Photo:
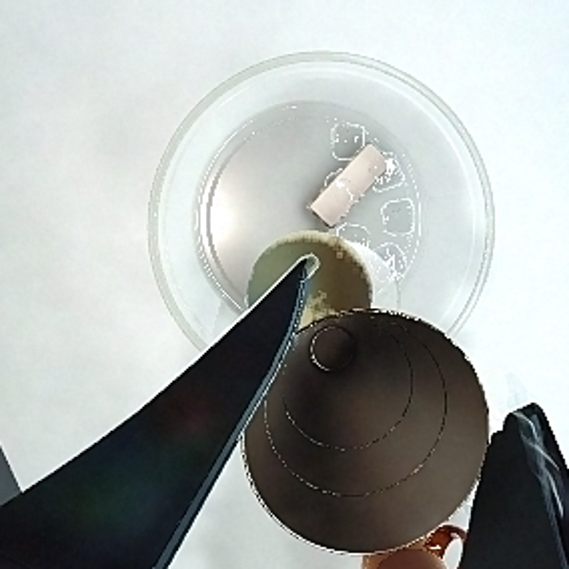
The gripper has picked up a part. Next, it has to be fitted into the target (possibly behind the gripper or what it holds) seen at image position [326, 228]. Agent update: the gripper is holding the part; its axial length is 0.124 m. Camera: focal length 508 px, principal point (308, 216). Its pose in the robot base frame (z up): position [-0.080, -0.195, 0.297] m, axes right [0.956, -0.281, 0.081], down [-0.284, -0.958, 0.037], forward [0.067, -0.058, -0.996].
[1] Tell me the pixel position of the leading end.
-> (310, 293)

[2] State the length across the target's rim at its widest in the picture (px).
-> 332 px

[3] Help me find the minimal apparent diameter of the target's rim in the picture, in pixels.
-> 328 px

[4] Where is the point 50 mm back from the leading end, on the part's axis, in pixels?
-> (322, 324)

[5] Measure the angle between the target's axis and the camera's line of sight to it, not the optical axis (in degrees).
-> 8°

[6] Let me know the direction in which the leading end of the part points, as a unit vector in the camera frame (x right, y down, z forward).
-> [-0.08, -0.05, 1.00]

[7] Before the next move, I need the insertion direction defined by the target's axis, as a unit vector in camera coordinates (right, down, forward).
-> [-0.08, -0.04, 1.00]

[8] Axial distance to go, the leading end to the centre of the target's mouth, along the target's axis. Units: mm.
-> Can't tell exactly when looking along the axis: about 0 to 20 mm. A side view would help.

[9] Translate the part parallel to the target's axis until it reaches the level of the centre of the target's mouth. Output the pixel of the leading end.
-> (308, 289)

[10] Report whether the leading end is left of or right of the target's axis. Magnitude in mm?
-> left, 7.9 mm

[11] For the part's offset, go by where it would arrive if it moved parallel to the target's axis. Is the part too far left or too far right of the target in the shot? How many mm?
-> Left, 7.9 mm

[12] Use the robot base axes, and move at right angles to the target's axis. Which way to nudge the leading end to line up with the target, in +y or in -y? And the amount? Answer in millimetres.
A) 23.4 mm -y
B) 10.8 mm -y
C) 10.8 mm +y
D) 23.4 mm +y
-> D

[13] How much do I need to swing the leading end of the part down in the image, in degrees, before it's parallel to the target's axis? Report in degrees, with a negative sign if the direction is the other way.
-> 0

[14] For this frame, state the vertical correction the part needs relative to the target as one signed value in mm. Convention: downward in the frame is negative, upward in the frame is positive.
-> +26.7 mm

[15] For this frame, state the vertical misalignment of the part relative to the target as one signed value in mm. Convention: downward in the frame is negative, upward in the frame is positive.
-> -26.7 mm

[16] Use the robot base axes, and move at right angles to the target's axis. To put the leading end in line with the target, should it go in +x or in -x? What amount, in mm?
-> +x, 15.1 mm

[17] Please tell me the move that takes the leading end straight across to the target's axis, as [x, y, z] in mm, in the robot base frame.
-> [15.1, 23.4, 0.0]

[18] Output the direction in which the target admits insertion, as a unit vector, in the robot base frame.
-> [0.00, 0.00, -1.00]
